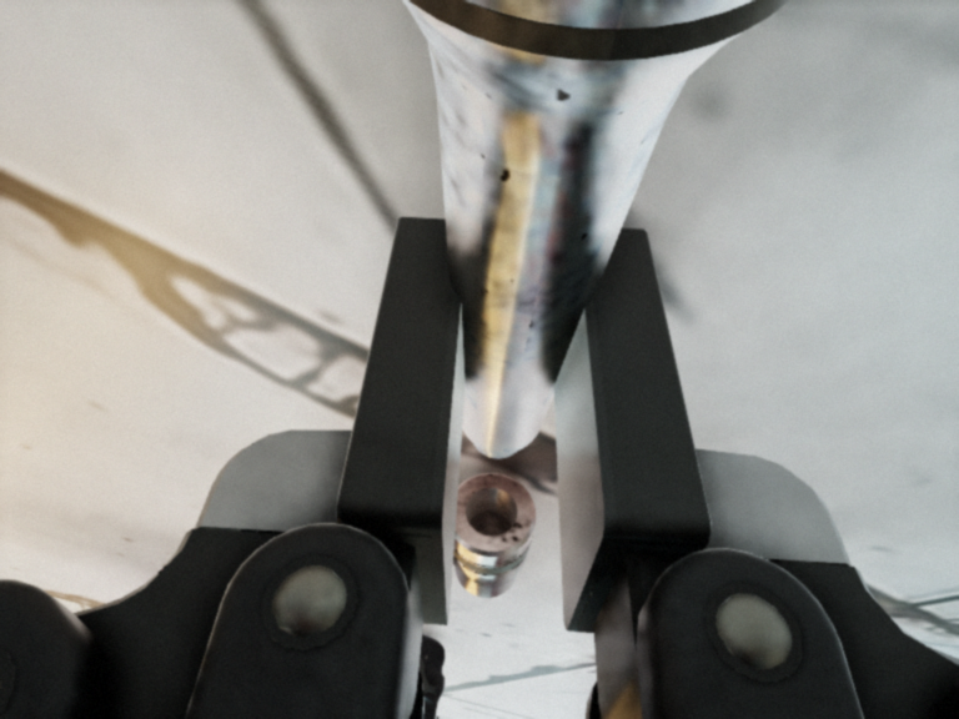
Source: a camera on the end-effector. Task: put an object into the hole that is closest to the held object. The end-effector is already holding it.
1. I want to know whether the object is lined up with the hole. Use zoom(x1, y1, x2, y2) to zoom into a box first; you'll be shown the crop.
zoom(280, 240, 630, 590)
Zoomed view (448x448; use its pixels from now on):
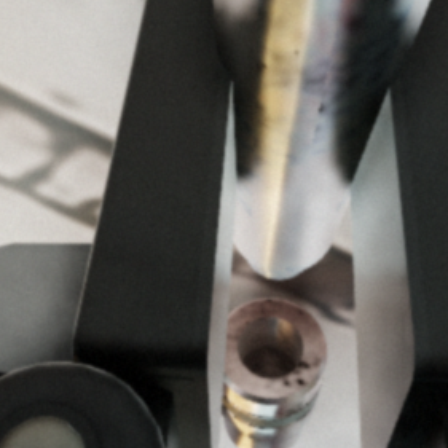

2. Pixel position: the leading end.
[278, 245]

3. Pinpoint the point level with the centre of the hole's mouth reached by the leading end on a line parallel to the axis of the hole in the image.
[270, 339]

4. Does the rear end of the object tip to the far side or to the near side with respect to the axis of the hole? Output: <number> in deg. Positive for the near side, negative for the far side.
+17

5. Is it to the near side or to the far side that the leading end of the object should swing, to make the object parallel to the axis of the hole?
near side

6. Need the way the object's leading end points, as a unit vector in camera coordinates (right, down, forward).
[-0.01, 0.36, 0.93]

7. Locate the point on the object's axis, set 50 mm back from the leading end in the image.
[298, 116]

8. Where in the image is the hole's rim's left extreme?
[237, 343]

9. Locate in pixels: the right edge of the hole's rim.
[303, 350]

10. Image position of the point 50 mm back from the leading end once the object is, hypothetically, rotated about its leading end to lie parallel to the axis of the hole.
[300, 0]

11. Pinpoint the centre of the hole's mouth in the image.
[270, 347]

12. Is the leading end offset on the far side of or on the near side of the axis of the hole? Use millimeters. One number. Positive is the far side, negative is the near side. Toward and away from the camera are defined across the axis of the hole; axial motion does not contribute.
+2
